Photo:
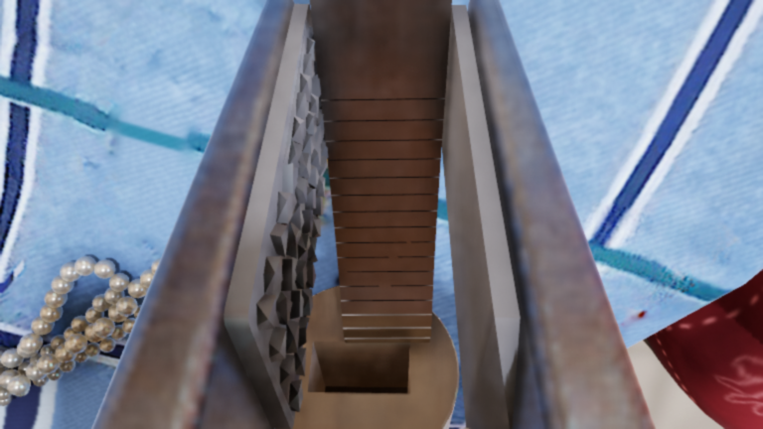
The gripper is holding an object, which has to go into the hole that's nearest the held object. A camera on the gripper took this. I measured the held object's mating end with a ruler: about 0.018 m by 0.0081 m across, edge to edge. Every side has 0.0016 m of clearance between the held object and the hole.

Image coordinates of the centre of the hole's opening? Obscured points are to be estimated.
[360, 366]

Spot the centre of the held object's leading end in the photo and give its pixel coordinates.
[387, 337]

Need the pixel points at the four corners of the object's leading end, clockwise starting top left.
[346, 329], [428, 329], [429, 346], [345, 346]

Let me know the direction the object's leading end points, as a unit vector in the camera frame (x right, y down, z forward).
[0.02, 0.78, 0.63]

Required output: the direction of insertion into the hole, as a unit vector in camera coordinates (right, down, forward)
[0.02, 0.61, 0.79]

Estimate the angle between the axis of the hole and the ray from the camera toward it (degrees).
22°

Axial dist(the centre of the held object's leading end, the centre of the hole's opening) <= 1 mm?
Yes

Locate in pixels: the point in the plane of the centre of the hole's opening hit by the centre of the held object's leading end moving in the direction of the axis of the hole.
[387, 337]

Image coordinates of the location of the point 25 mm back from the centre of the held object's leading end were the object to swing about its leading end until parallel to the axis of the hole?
[386, 278]

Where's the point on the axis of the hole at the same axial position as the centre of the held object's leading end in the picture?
[360, 366]

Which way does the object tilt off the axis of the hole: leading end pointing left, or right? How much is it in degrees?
Left, 1°

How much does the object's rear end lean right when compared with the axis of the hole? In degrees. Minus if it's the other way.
1

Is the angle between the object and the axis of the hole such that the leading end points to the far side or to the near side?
Near side

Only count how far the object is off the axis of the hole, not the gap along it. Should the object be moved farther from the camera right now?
No

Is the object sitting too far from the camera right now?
Yes
